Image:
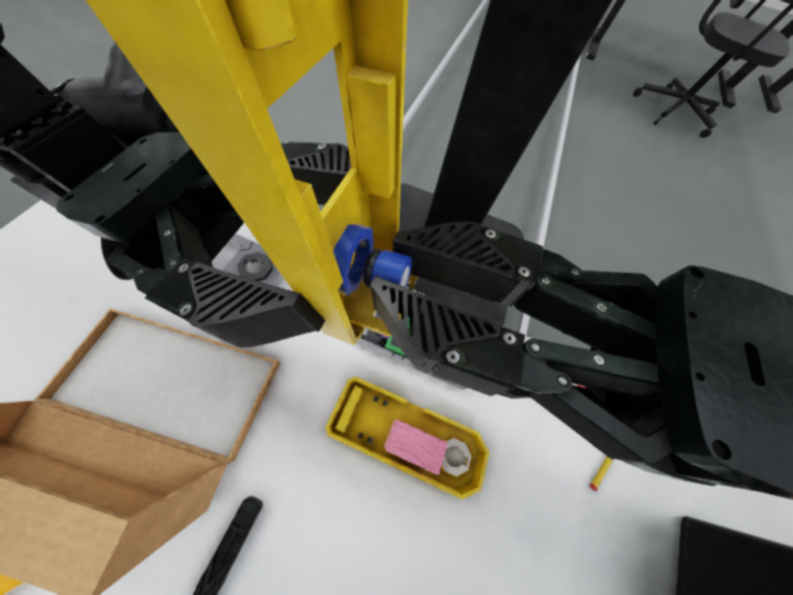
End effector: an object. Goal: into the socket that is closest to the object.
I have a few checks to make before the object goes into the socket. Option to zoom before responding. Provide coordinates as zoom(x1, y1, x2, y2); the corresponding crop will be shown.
zoom(310, 210, 420, 320)
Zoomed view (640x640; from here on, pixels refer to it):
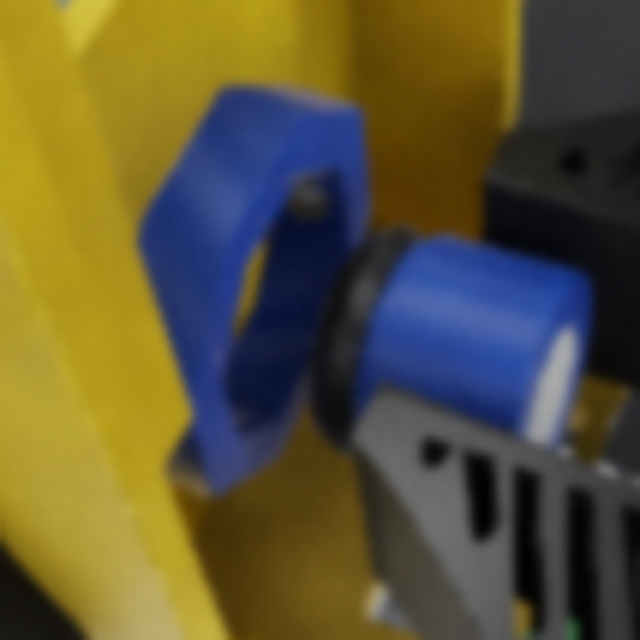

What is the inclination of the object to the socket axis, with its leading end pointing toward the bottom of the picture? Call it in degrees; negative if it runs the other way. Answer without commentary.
2

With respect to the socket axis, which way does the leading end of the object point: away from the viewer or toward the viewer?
Away

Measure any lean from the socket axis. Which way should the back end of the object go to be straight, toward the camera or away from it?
Away from the camera, by 4°.
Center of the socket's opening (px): [289, 304]
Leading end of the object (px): [353, 334]
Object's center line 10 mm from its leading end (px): [453, 364]
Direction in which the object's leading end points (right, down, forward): [-0.93, -0.30, 0.22]
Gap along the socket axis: 6.8 mm
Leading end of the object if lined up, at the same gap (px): [356, 326]
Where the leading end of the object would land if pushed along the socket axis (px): [286, 311]
